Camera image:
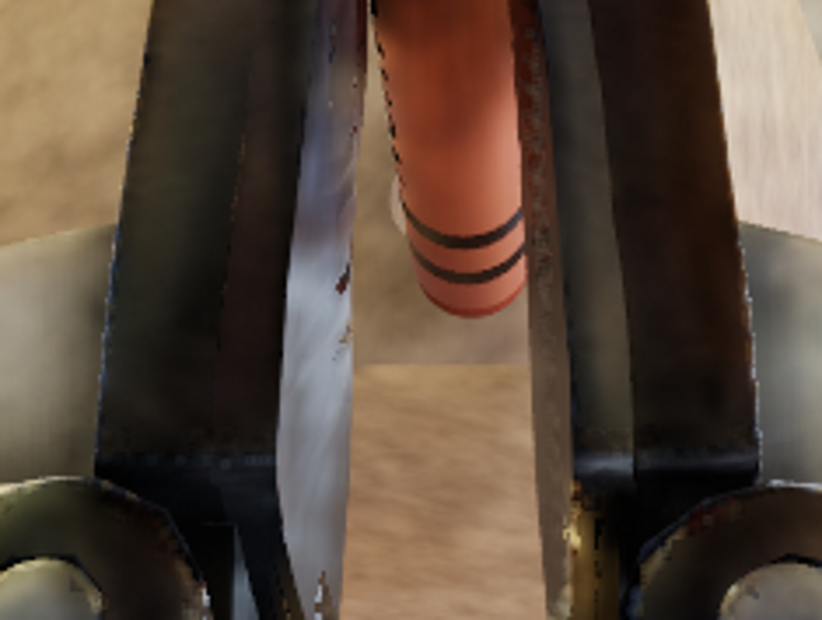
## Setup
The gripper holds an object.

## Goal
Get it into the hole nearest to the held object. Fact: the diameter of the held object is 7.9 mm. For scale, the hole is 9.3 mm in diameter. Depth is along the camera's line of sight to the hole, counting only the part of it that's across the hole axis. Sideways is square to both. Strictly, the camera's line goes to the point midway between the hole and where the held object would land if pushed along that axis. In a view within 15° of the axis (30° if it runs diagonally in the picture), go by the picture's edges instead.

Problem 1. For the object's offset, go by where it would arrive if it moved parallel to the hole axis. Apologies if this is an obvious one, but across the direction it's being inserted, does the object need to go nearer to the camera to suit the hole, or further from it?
further
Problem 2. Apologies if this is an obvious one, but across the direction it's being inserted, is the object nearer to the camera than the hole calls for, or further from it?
nearer
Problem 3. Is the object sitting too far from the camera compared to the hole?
No
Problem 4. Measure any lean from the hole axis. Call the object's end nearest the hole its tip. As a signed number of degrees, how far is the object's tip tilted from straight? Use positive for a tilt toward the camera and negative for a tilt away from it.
-15.9°
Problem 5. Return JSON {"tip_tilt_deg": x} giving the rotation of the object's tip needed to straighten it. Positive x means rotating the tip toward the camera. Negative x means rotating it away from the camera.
{"tip_tilt_deg": 15.9}
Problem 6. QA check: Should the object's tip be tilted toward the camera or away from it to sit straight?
The tip should be tilted 15.9° toward the camera.
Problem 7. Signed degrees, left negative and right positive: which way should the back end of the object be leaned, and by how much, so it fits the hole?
-8.8°
